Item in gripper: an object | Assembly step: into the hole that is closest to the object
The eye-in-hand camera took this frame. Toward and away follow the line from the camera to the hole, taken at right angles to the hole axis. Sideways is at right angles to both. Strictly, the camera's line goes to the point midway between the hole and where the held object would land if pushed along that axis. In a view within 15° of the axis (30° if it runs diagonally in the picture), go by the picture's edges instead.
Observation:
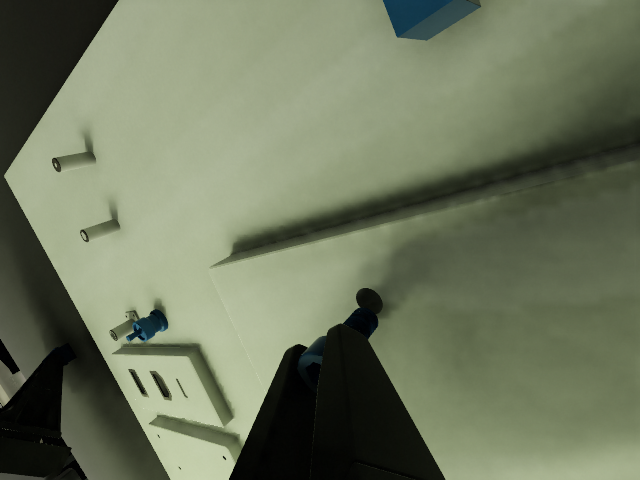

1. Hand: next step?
Swing the object's back end 5° further from the camera, pivoting on its leading end. Move the object 2.8 mm to the left and 2.9 mm nearer to the camera. Then push it straight in.
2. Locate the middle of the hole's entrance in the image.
(369, 301)
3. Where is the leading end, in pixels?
(366, 318)
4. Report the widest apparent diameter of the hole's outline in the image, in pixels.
30 px
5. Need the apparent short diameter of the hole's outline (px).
22 px
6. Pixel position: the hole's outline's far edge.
(361, 309)
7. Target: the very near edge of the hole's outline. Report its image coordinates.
(376, 293)
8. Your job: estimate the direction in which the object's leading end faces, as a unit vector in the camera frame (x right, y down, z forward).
[0.51, -0.32, 0.80]
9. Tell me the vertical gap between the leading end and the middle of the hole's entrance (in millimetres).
3.5 mm
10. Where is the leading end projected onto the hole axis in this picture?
(363, 307)
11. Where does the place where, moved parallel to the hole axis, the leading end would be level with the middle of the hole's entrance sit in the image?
(371, 312)
